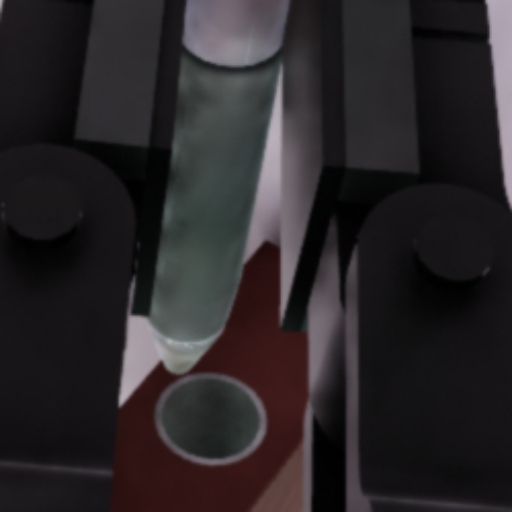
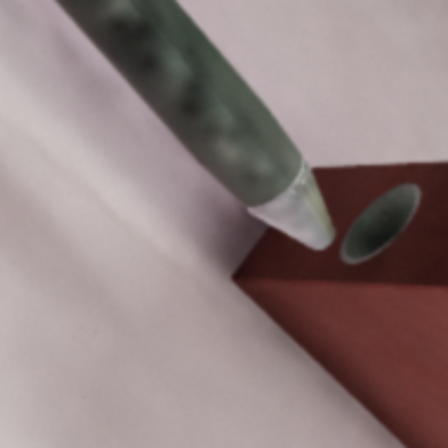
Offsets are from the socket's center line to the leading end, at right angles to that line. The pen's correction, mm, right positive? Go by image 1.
4.5 mm

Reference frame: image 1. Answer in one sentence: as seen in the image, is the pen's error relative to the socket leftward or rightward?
Its error is leftward.

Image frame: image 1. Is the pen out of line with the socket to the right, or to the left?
left

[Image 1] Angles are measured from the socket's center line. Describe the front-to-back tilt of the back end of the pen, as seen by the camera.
Leaning toward the camera

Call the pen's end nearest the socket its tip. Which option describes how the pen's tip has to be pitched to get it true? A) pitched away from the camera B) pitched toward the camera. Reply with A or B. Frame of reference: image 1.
B

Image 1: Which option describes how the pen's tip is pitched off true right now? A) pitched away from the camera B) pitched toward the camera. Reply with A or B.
A

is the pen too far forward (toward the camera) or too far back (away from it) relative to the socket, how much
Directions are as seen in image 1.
too far back, 4.2 mm

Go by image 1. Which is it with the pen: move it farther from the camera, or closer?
Move it closer to the camera, 4.2 mm.
